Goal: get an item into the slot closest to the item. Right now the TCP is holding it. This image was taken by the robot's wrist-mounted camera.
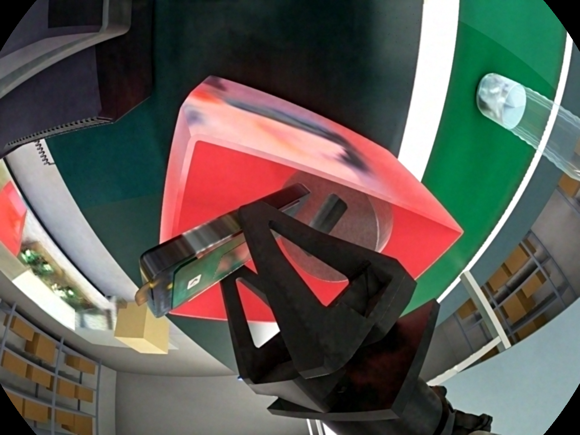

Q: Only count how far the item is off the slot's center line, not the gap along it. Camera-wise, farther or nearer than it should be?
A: Farther
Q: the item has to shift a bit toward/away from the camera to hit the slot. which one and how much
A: toward, 7 mm
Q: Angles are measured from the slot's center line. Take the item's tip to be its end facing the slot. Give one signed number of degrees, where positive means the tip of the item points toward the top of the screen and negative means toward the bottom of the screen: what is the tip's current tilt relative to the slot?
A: 7
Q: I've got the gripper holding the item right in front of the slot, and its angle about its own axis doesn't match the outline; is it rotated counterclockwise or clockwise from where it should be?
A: It's rotated 6° clockwise from where it should be.
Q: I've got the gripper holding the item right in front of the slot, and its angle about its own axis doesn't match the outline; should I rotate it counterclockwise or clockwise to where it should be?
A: Rotate it 6° counterclockwise.
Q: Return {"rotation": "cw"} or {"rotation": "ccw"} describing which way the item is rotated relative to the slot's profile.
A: {"rotation": "cw"}
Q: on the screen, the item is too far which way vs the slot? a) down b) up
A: b
